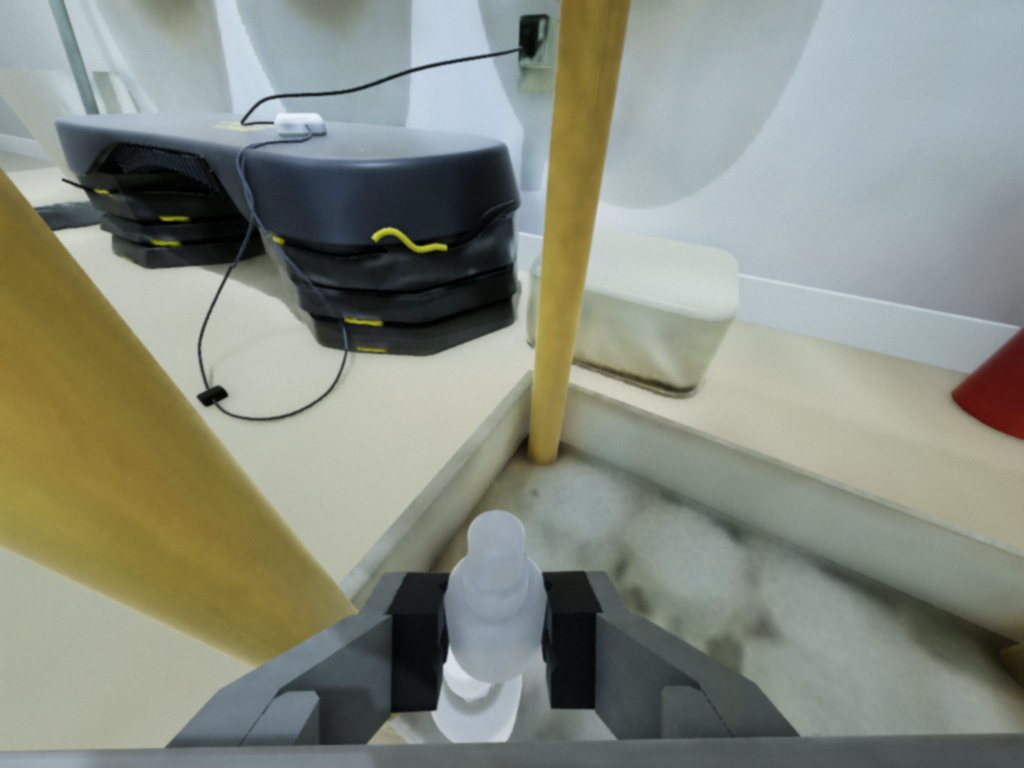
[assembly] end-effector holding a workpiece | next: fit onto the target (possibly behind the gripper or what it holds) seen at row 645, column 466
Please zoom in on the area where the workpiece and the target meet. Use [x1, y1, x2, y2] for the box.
[340, 458, 650, 768]
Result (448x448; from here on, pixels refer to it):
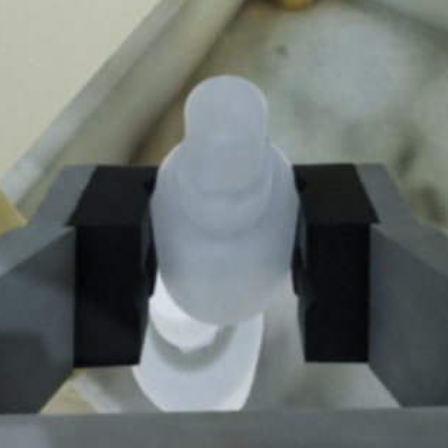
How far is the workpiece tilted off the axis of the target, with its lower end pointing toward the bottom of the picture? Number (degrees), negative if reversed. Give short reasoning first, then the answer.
Lower end at (225, 241)
30 mm back along its center line: (225, 124)
If it were straight, that would be at (221, 169)
The difference has a component of 47.5 px toward the top of the picture
At about 8.17 px/mm, that's 47.5 / 8.17 = 5.8 mm
Its rear end leans asin(5.8 / 30) = 11° that way, so its lower end points toward the bottom of the picture
=> 11
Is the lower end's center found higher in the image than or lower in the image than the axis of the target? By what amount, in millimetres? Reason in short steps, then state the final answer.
Lower end at (225, 241), target at (182, 271)
Gap along the axis ≈ 31.8 mm
Pushed straight on, it lands at (227, 287)
Its miss has a component of 16.1 px toward the bottom of the picture
Scale that way ≈ 6.04 px/mm
Offset = 16.1 / 6.04 = 2.7 mm
=> 2.7 mm lower
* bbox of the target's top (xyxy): [142, 225, 221, 322]
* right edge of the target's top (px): (222, 271)
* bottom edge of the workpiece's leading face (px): (222, 326)
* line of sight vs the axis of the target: 13°
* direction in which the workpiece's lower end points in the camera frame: [-0.03, 0.87, 0.50]
